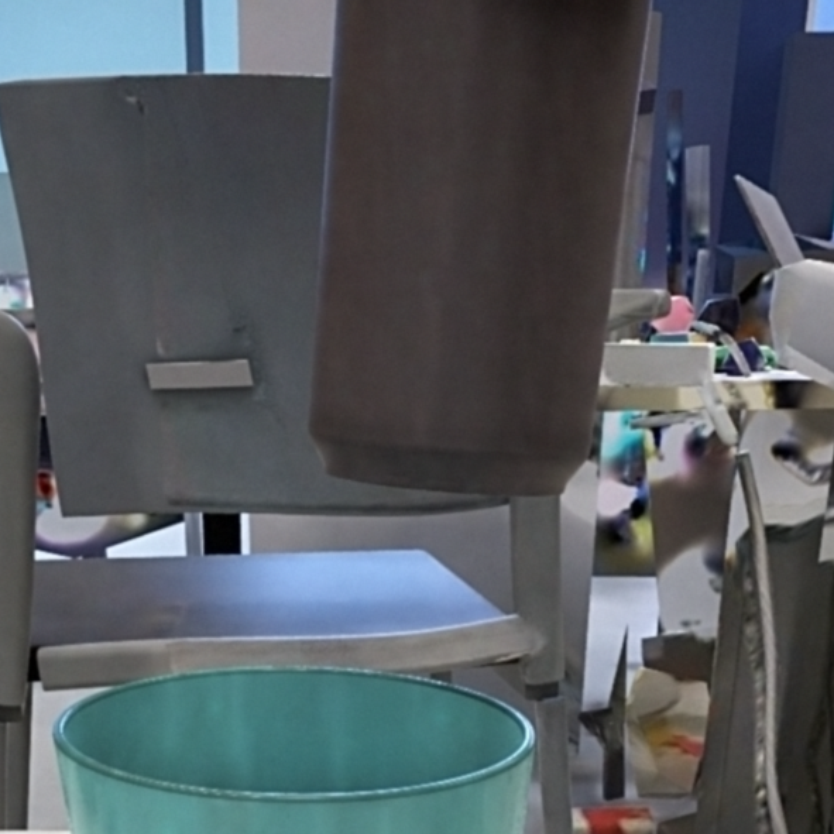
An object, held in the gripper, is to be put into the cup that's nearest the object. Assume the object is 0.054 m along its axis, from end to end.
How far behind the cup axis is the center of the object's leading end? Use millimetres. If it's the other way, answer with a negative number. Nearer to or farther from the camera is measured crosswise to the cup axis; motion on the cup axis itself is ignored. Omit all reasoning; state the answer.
10.0
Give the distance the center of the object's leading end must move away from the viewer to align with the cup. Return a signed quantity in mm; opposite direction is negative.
-10.0
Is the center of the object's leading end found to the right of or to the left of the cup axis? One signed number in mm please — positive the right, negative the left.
14.4
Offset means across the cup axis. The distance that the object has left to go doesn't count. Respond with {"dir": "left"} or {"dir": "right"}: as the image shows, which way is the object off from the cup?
{"dir": "right"}
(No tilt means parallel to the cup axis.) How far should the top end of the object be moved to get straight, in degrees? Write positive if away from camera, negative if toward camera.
-2°
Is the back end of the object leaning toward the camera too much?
No
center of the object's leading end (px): x=443, y=483
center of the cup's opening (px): x=296, y=724
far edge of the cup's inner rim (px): x=306, y=670
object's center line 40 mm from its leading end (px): x=491, y=17
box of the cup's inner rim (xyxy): [67, 670, 521, 798]
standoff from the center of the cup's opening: 22.2 mm
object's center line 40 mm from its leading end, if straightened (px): x=458, y=12
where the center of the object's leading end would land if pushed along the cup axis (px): x=436, y=700
